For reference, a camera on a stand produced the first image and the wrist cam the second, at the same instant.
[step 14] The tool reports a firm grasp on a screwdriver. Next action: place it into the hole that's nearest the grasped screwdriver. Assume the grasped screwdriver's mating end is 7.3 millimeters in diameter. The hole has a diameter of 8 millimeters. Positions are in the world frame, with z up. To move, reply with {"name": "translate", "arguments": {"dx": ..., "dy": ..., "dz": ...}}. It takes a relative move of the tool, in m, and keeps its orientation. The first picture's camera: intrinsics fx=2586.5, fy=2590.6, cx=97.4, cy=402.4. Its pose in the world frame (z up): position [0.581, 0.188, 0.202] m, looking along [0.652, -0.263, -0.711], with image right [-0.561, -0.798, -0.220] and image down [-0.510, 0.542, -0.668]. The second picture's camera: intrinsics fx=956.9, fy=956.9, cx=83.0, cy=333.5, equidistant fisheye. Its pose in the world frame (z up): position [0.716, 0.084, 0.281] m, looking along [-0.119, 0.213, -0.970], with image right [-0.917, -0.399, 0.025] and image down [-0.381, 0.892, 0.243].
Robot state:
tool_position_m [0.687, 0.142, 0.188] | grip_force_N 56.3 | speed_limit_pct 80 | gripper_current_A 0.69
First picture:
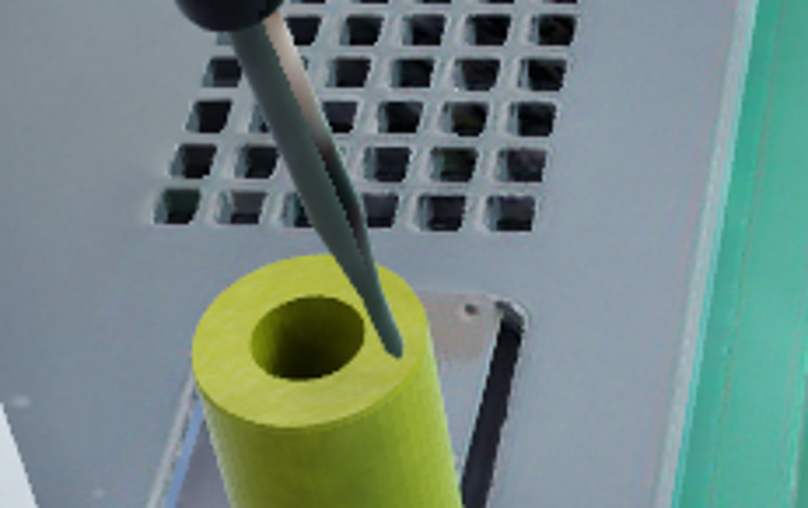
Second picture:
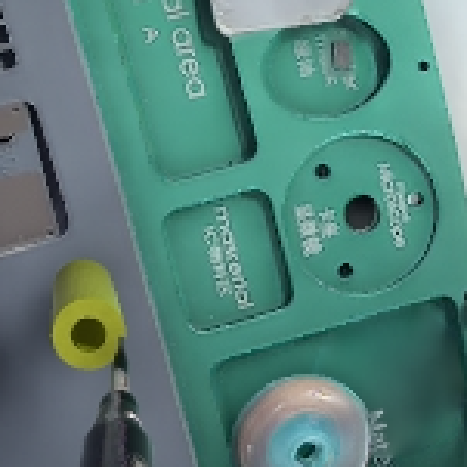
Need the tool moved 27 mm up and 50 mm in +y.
{"name": "translate", "arguments": {"dx": 0.000, "dy": 0.050, "dz": 0.027}}

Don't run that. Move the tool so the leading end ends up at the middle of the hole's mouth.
{"name": "translate", "arguments": {"dx": 0.007, "dy": 0.003, "dz": -0.001}}
